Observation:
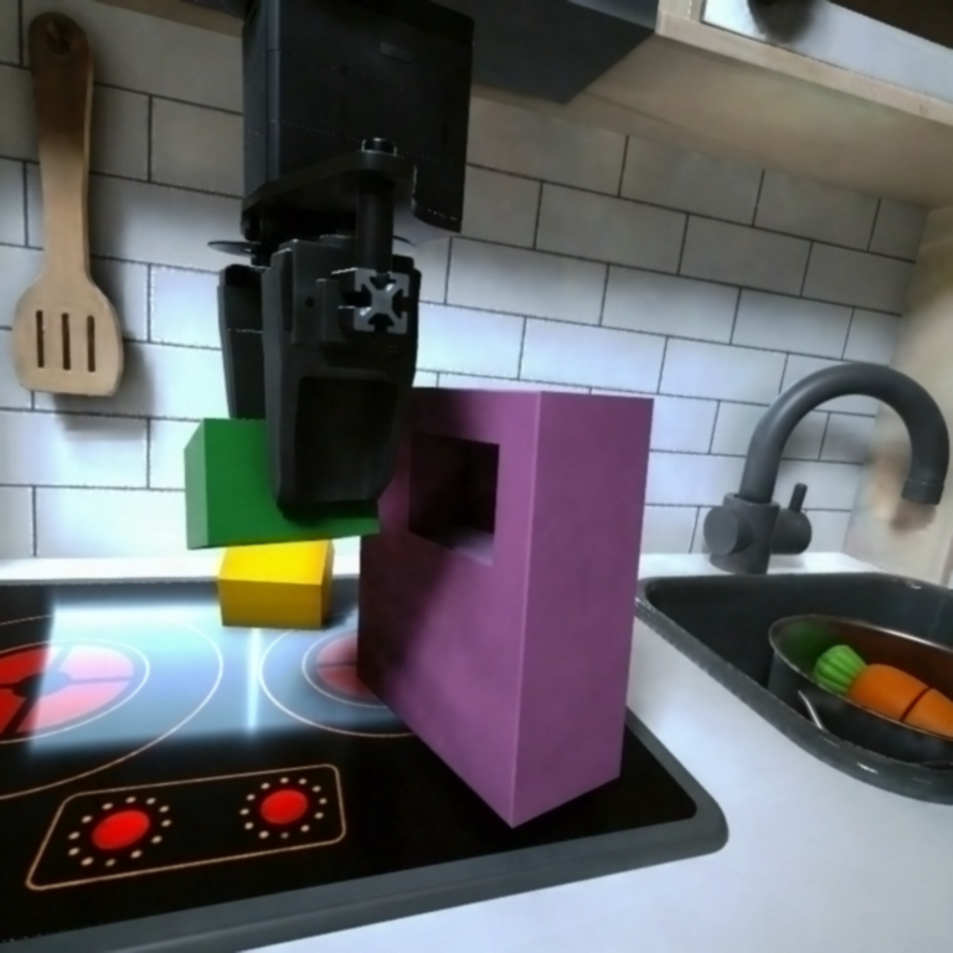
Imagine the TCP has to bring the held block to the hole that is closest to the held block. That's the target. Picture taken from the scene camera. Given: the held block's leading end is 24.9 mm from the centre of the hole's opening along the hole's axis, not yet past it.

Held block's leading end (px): (348, 487)
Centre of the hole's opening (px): (448, 492)
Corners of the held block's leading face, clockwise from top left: (323, 450), (372, 423), (379, 533), (328, 539)
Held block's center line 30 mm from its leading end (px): (225, 490)
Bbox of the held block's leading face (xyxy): [323, 423, 379, 539]
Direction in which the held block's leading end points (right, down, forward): [0.85, -0.01, 0.53]
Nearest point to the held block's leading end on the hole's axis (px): (364, 497)
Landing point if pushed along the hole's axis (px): (430, 483)
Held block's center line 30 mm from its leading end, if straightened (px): (227, 492)

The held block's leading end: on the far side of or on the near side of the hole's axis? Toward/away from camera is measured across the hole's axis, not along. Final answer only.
Far side

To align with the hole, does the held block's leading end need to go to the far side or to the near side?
Near side

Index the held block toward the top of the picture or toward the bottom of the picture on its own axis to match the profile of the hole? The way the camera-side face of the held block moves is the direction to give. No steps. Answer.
Down

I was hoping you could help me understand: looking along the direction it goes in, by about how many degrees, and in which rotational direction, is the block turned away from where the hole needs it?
15° counterclockwise

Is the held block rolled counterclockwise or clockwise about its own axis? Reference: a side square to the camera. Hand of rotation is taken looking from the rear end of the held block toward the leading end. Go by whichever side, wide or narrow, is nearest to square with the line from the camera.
Counterclockwise

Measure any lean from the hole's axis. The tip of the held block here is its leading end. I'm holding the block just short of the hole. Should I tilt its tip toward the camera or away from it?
Away from the camera.

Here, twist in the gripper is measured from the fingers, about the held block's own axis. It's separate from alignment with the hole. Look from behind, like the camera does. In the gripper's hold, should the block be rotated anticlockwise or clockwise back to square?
It should be rotated clockwise by 21 degrees.

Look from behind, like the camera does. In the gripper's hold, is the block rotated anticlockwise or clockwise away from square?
It's rotated anticlockwise by 21 degrees.
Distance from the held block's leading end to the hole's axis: 9.7 mm
